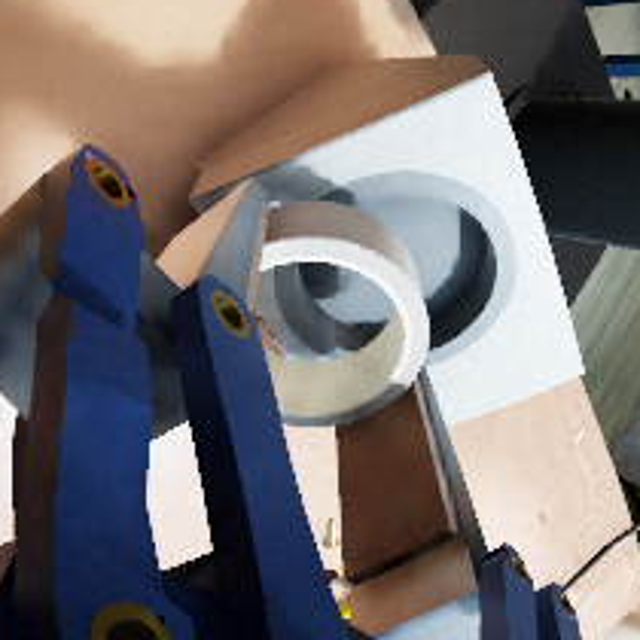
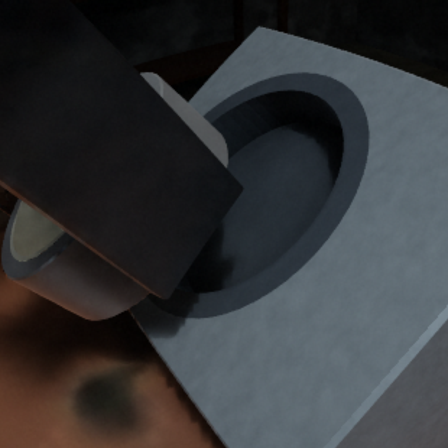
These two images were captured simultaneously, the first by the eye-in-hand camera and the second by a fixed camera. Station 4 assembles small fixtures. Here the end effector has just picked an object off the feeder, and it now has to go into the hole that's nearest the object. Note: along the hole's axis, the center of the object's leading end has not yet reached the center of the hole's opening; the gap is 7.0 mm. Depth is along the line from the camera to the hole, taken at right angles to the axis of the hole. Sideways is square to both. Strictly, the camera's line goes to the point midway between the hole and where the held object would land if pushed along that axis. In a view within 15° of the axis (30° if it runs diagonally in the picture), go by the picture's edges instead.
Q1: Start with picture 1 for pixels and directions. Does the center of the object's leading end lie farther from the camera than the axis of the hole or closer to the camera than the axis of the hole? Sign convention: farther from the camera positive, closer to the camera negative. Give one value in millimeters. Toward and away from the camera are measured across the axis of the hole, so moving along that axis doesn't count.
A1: -2.7
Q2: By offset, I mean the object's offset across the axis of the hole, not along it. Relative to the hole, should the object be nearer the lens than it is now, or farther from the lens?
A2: Farther
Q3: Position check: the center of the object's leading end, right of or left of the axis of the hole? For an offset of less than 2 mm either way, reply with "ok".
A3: Left
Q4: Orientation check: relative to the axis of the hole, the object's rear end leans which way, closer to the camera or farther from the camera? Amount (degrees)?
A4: Closer, 5.4 deg
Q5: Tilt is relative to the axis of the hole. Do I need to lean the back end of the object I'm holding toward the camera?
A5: No.
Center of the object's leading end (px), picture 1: (312, 296)
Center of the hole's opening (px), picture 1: (397, 282)
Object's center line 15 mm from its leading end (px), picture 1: (310, 333)
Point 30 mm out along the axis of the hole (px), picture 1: (410, 370)
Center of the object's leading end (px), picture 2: (140, 217)
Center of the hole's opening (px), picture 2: (236, 183)
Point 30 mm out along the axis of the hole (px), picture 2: (125, 94)
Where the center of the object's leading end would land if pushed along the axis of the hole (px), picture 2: (163, 232)
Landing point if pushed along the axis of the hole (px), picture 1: (313, 278)
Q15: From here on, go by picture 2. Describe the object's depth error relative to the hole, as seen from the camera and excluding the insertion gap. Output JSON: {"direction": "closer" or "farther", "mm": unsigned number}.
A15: {"direction": "farther", "mm": 9.9}
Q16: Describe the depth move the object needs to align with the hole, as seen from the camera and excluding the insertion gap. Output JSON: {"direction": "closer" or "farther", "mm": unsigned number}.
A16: {"direction": "closer", "mm": 9.9}
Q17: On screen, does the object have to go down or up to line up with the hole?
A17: Up
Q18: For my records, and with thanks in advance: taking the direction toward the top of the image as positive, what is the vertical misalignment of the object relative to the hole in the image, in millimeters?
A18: -16.4 mm
